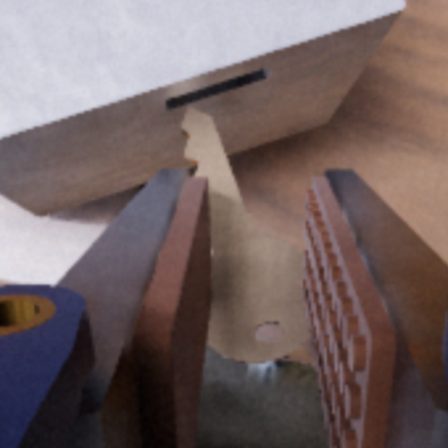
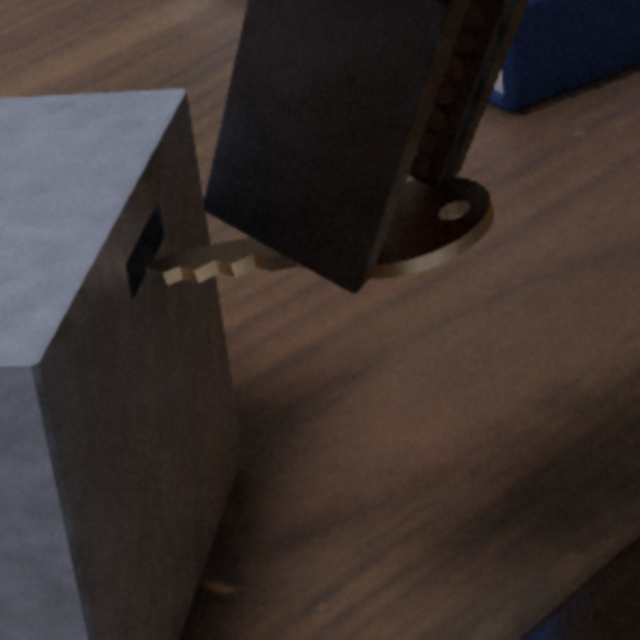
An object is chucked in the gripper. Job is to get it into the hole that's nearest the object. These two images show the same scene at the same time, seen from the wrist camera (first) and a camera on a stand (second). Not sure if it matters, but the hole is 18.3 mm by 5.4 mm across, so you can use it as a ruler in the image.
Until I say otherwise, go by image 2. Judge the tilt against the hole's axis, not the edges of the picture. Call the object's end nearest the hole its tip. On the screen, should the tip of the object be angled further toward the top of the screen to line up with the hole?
Yes

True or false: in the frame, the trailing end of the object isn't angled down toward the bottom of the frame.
True

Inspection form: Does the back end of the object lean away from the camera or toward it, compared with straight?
The back end leans 5° toward the camera.

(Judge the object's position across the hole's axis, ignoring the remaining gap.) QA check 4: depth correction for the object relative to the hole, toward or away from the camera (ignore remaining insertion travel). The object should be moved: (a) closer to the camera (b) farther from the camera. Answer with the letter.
b

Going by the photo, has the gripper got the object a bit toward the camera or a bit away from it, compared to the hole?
A bit toward the camera, 4.6 mm.

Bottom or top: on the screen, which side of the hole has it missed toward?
bottom

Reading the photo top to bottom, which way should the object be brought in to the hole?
Toward the top
